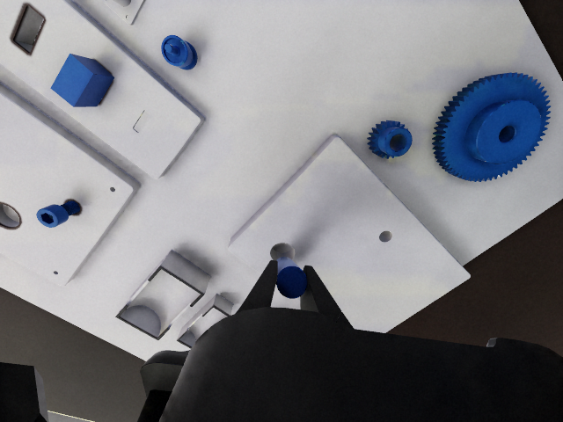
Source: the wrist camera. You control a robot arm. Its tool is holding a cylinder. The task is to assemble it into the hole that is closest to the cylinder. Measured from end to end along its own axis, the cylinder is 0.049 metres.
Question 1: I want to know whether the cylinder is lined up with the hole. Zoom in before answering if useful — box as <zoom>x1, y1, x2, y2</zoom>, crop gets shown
<zoom>210, 190, 390, 370</zoom>
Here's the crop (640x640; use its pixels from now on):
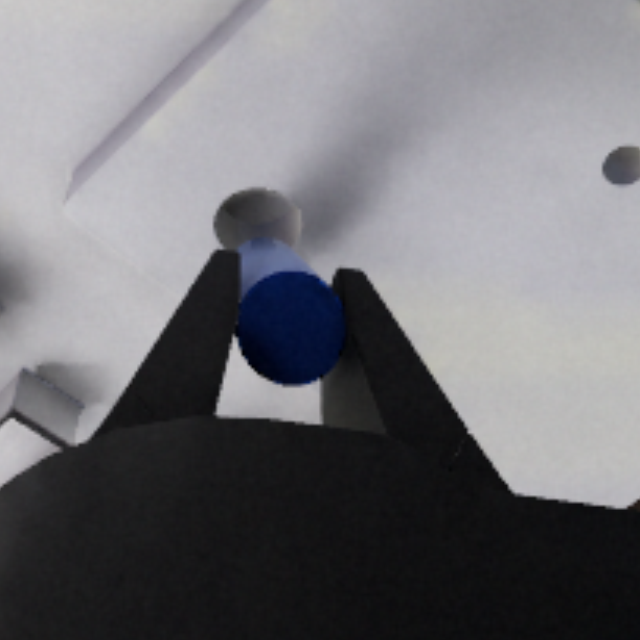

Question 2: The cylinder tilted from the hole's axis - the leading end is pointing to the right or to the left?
left

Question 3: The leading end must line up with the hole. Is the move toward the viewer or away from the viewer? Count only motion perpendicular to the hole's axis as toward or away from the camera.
toward

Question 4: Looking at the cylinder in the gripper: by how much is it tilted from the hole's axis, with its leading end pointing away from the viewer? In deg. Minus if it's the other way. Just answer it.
29

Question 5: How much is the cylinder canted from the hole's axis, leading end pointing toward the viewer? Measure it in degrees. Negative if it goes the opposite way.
-29

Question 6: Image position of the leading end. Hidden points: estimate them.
(264, 278)

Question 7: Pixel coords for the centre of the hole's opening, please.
(257, 225)

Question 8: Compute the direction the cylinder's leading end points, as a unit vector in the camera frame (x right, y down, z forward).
[-0.07, 0.09, 0.99]

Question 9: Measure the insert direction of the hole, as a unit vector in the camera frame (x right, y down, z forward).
[0.00, -0.40, 0.92]

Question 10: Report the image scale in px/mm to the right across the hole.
5.0

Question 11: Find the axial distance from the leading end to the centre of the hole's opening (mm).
8.9 mm

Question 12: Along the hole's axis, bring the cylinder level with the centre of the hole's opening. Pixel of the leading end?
(264, 251)

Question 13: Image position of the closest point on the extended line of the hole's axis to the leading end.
(257, 251)

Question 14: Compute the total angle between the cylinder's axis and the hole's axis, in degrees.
29°
